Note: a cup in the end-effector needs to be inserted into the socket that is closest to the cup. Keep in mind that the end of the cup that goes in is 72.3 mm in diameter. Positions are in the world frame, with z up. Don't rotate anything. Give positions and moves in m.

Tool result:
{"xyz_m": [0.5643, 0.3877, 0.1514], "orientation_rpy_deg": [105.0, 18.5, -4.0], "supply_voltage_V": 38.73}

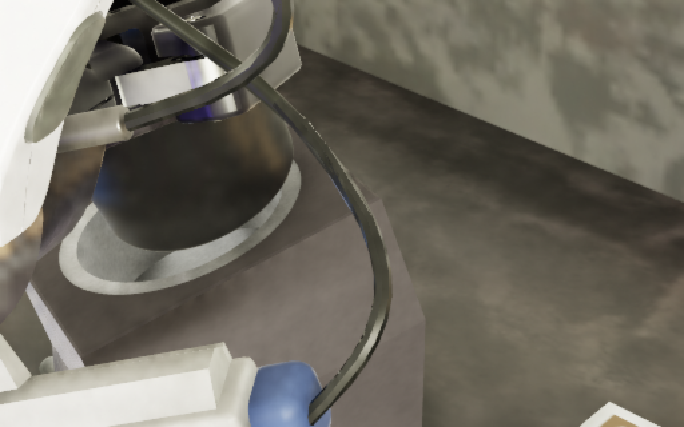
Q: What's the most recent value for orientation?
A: [105.0, 18.5, -4.0]
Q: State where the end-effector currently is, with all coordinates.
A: [0.5643, 0.3877, 0.1514]
